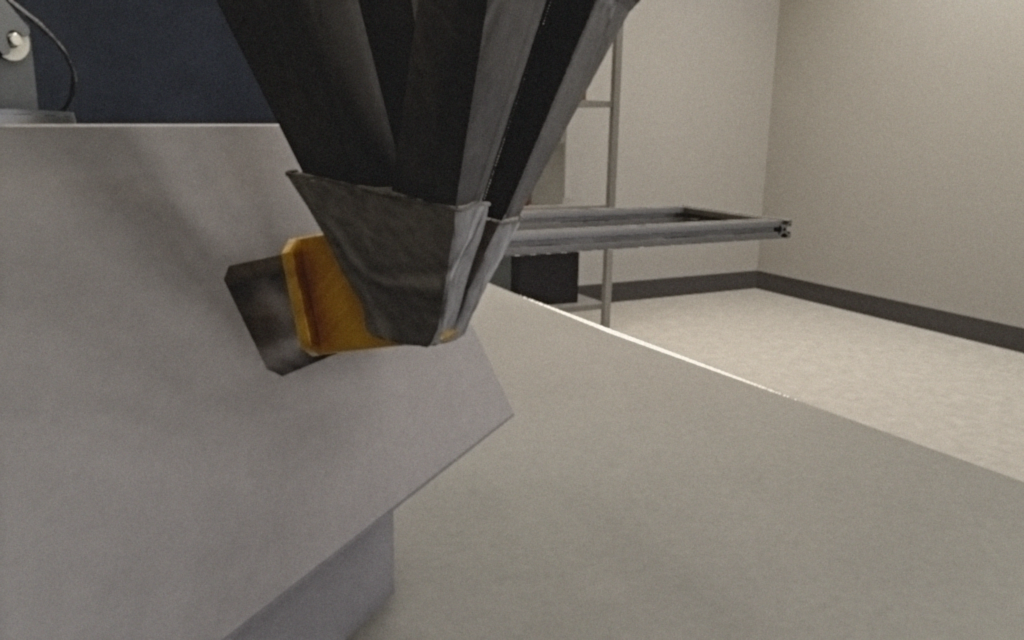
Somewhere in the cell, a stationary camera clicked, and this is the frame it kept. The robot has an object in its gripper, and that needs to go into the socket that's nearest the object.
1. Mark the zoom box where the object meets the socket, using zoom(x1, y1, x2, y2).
zoom(110, 90, 500, 480)
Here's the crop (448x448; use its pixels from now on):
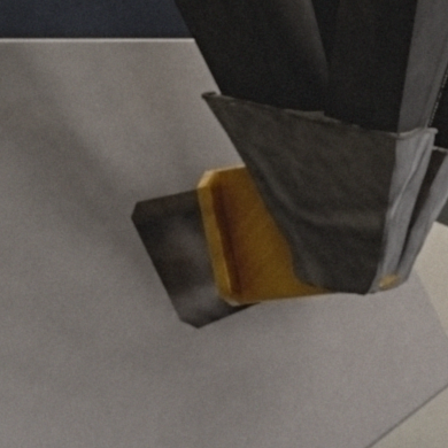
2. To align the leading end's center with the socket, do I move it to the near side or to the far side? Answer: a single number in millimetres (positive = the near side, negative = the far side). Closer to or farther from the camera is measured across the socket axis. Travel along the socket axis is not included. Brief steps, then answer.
Leading end at (274, 223), socket at (233, 244)
Gap along the axis ≈ 8.1 mm
Pushed straight in, it lands at (233, 245)
Its miss has a component of 0.3 px to the far side
Scale that way ≈ 4.28 px/mm
Offset = 0.3 / 4.28 = 0.1 mm
So: 0.1
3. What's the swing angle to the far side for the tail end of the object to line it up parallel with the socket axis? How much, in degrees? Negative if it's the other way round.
-1
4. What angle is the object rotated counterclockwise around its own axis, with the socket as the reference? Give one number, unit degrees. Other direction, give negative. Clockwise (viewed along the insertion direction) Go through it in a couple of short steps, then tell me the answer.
Across its leading end, its midline runs from (262, 162) to (286, 284)
Matched to the socket, that would run from (261, 162) to (286, 284)
So it's rolled about 1° clockwise
So: -1
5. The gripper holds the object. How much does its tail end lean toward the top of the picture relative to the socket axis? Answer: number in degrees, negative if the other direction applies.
-17
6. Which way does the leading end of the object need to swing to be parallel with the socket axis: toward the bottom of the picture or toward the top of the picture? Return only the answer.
down
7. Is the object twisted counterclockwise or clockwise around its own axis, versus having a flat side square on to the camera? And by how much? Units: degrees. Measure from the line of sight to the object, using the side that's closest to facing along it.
4° counterclockwise
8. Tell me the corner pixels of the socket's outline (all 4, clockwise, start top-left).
(124, 204), (271, 172), (321, 277), (186, 333)
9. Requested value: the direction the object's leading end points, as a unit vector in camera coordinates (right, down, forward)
[-0.92, 0.11, 0.38]
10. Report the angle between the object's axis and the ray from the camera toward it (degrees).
57
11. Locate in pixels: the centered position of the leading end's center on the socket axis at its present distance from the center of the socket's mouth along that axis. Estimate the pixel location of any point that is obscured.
(273, 223)
